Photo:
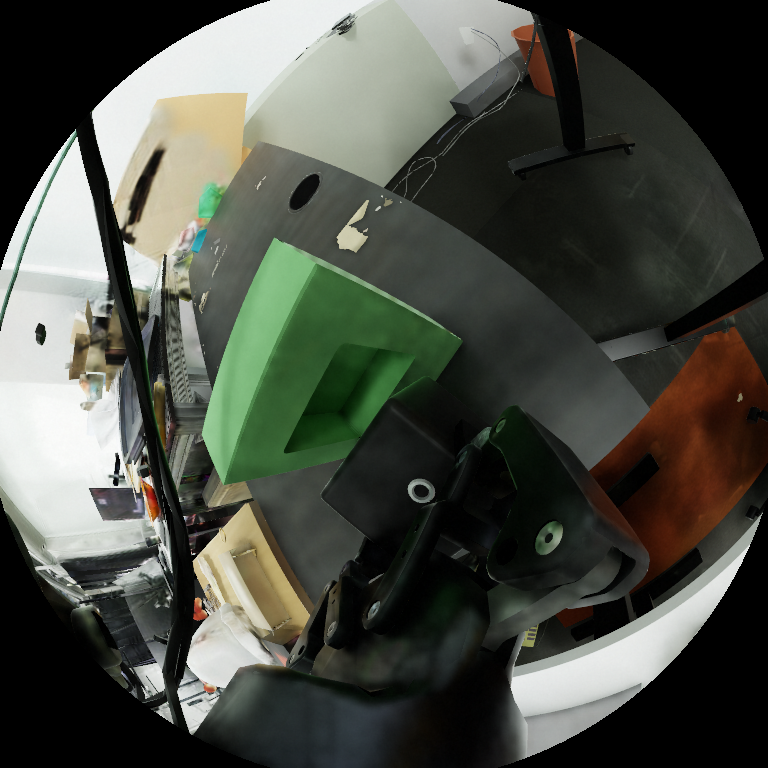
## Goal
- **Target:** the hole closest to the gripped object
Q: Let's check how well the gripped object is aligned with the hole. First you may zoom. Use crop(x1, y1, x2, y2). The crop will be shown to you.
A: crop(220, 330, 480, 590)
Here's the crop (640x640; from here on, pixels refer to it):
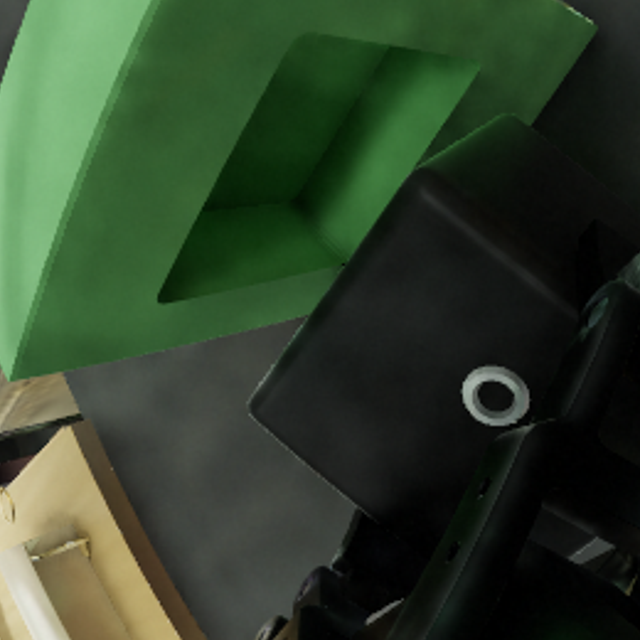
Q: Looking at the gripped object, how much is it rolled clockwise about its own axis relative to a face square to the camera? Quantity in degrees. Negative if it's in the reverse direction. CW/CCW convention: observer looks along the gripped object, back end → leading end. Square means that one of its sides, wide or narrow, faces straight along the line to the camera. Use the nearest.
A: -27.8
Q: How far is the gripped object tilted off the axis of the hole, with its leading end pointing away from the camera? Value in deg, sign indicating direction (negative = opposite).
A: -14.6
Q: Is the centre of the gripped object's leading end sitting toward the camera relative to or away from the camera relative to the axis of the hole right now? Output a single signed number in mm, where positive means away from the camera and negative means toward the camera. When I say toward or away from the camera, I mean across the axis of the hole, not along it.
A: 7.1
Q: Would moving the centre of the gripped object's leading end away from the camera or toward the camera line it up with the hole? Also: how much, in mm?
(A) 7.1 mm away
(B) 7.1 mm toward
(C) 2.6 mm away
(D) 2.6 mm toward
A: B
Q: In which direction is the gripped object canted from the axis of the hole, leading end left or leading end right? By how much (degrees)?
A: Left, 6.8°
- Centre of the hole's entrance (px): (329, 175)
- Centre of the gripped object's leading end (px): (383, 247)
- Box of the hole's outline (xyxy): [153, 17, 483, 305]
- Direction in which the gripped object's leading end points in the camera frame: [-0.77, -0.60, 0.20]
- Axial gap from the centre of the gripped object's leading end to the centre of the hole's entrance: 20.8 mm
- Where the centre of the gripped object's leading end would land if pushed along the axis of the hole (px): (331, 192)
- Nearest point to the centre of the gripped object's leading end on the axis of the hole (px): (383, 232)
